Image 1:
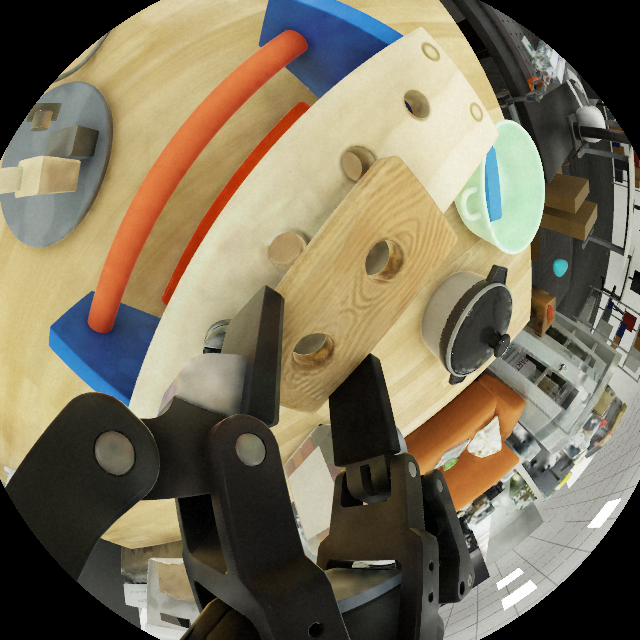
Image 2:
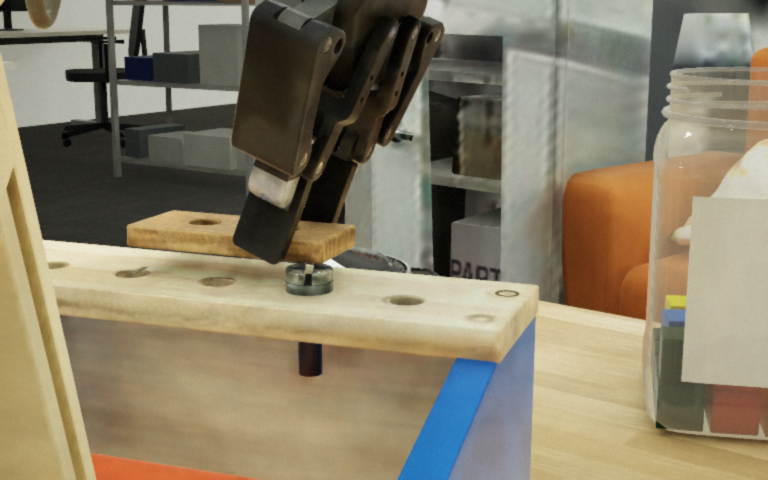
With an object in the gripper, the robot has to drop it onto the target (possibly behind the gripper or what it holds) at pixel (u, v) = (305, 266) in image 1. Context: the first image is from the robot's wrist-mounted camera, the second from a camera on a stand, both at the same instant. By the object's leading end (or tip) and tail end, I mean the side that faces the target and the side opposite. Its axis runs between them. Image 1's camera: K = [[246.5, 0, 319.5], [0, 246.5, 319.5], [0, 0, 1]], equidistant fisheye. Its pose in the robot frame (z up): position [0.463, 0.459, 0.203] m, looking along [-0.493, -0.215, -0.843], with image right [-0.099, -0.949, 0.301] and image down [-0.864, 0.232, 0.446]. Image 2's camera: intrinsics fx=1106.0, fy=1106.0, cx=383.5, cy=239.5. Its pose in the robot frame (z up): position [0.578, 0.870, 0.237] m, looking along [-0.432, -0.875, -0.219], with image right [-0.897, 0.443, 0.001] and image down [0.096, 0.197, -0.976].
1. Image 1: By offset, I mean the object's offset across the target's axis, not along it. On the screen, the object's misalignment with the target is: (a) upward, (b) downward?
(b) downward
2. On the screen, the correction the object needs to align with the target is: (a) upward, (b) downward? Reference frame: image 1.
(a) upward
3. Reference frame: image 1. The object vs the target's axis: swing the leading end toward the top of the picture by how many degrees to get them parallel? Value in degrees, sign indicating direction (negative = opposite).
-1
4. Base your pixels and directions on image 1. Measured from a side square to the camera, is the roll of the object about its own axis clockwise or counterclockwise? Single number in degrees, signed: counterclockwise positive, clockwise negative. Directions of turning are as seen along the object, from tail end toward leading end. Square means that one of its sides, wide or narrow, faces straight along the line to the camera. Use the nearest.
8
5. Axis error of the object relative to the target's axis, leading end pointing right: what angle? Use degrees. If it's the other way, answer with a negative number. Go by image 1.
-1
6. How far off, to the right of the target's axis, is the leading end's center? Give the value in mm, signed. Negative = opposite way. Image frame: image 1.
8.9
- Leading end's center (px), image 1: [339, 295]
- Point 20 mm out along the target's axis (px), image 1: [323, 284]
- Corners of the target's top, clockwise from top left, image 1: [421, 25], [500, 135], [231, 469], [120, 434]
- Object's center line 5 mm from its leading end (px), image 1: [345, 301]
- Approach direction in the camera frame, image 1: [-0.30, -0.45, 0.84]
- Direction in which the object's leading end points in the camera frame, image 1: [-0.31, -0.46, 0.83]
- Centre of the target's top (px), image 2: [228, 276]
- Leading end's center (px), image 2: [242, 246]
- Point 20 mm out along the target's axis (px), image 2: [227, 229]
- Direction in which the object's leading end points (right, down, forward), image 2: [-0.02, 0.98, 0.20]
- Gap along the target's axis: 10.6 mm
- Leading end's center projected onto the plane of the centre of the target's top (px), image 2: [242, 270]
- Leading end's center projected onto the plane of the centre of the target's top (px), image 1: [329, 285]
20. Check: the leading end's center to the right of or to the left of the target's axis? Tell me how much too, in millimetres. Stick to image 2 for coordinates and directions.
6.0 mm right
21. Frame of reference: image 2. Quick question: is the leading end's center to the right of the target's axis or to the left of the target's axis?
Right
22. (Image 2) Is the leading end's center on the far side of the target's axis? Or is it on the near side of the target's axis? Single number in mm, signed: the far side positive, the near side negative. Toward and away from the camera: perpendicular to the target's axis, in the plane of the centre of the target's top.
10.4
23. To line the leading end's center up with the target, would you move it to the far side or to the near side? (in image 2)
Near side
